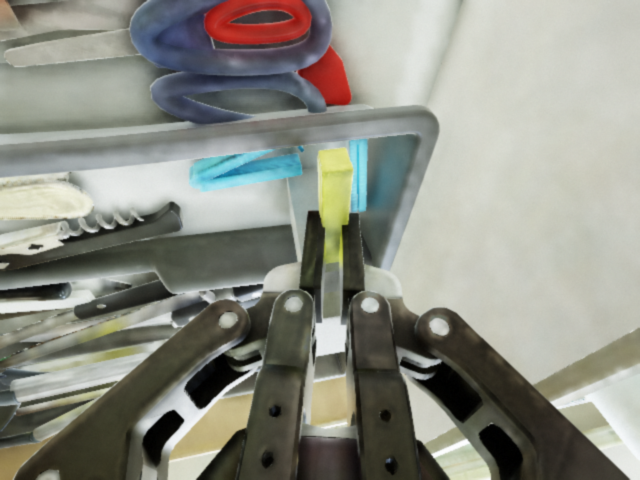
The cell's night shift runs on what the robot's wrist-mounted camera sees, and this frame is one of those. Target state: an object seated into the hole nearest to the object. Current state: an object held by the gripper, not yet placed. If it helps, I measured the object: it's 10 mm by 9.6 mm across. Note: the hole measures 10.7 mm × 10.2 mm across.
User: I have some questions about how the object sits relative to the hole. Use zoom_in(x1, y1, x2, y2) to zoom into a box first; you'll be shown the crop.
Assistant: zoom_in(250, 140, 400, 290)
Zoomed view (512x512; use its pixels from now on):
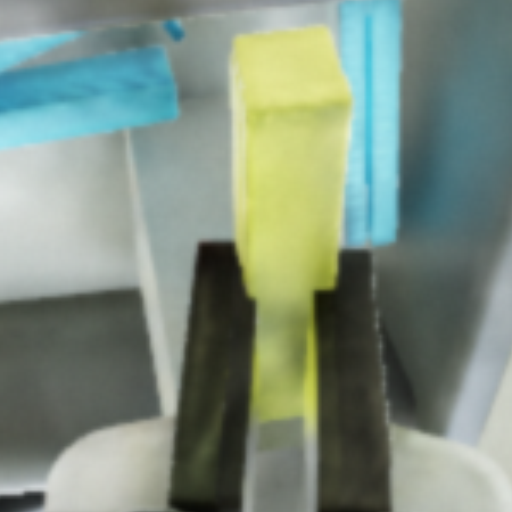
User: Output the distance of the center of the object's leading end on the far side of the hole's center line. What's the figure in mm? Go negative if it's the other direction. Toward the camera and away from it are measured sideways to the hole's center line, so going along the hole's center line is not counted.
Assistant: 7.0
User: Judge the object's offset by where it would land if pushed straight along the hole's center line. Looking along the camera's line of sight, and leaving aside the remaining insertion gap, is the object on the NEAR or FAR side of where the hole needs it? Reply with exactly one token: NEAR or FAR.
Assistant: FAR
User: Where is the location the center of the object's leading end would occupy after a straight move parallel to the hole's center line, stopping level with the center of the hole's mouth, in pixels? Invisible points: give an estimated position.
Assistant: (276, 441)
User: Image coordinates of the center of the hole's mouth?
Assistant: (272, 484)
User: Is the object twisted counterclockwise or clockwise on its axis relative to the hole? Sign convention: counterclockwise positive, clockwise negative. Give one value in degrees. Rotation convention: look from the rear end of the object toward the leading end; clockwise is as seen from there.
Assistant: -1.1
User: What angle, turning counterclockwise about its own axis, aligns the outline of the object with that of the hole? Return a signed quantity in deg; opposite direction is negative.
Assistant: 1.1
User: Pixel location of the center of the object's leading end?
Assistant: (279, 390)
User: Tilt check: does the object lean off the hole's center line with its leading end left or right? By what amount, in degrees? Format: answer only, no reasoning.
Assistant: right, 0.5°
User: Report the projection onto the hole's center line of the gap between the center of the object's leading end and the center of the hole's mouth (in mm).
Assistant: 11.8 mm
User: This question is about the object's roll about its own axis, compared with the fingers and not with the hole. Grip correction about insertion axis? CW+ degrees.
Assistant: +11.5°
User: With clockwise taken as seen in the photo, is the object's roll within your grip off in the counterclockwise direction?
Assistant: Yes
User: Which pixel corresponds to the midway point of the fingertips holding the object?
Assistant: (283, 304)
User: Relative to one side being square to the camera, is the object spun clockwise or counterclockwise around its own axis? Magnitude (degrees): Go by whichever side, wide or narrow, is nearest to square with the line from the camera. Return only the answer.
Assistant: counterclockwise, 12.3°
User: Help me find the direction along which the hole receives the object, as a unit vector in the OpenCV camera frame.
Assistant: [0.00, 0.62, 0.78]
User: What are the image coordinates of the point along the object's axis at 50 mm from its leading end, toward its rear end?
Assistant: (289, 122)
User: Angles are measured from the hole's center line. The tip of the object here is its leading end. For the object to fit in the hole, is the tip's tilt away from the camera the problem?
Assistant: Yes
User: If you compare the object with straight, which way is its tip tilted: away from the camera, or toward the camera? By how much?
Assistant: Away from the camera, 6.2 degrees
